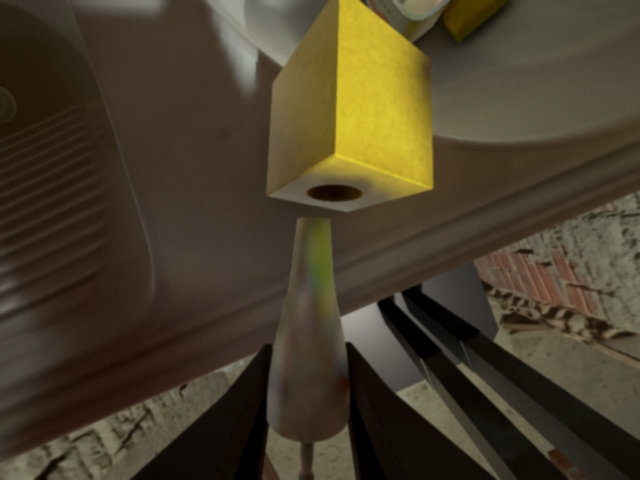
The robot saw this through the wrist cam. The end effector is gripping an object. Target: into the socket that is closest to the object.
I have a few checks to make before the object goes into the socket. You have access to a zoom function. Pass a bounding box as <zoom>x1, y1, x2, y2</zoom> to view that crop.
<zoom>160, 100, 540, 480</zoom>
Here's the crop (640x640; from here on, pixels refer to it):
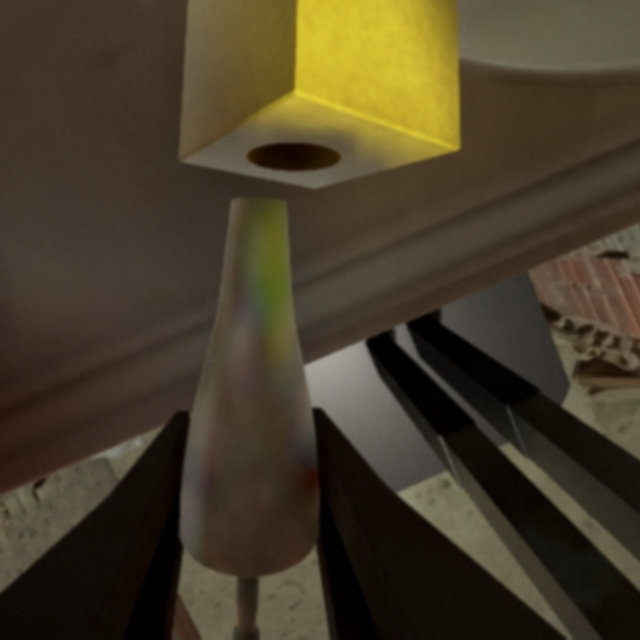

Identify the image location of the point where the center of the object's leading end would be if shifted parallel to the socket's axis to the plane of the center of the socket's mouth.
[260, 157]

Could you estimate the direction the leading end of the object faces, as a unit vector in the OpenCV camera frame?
[0.03, -1.00, 0.03]

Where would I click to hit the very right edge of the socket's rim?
[340, 159]

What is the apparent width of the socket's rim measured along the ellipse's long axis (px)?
95 px

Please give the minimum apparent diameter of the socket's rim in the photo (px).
29 px

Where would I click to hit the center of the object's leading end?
[258, 200]

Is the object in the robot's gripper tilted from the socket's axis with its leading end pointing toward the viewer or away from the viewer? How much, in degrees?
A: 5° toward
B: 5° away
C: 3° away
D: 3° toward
A

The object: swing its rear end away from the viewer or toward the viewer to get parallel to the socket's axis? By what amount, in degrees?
toward, 5°

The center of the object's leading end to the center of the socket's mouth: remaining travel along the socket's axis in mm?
10 mm

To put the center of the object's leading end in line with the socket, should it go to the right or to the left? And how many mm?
right, 7 mm

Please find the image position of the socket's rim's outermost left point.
[246, 157]

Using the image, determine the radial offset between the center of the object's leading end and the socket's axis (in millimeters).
7 mm
